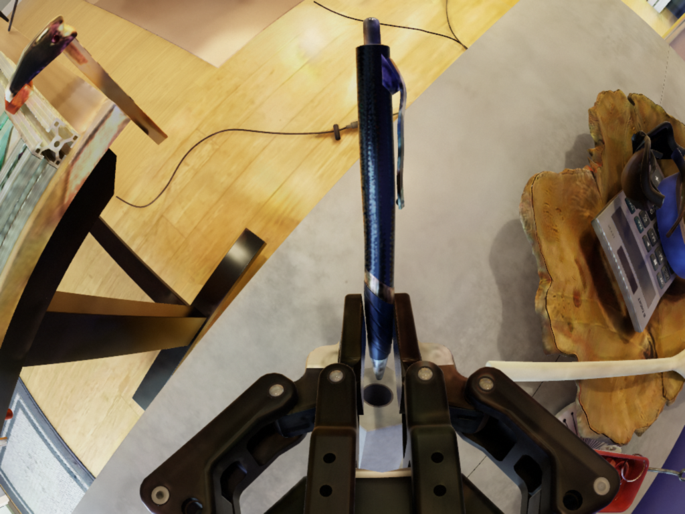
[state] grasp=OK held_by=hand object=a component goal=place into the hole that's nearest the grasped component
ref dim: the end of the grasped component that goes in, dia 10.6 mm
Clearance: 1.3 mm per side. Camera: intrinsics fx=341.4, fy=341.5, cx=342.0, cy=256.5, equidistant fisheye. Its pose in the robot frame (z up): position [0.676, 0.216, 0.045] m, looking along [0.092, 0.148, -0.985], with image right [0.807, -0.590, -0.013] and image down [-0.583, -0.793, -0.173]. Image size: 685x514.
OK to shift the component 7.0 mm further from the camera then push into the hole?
No. That move goes the wrong way. Tilt the component's back end 6 degrees to the right, pivoting on its leading end. Shift the component 7.0 mm nearer to the camera. Then push it straight in.
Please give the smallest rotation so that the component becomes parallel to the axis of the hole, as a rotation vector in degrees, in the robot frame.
[2, 3, -5]
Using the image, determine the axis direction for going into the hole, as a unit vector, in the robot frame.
[-0.53, -0.63, -0.57]
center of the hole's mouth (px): [377, 395]
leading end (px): [379, 378]
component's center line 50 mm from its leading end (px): [379, 283]
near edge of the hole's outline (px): [375, 405]
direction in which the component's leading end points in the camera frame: [0.05, 0.91, 0.41]
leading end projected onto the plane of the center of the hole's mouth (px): [378, 384]
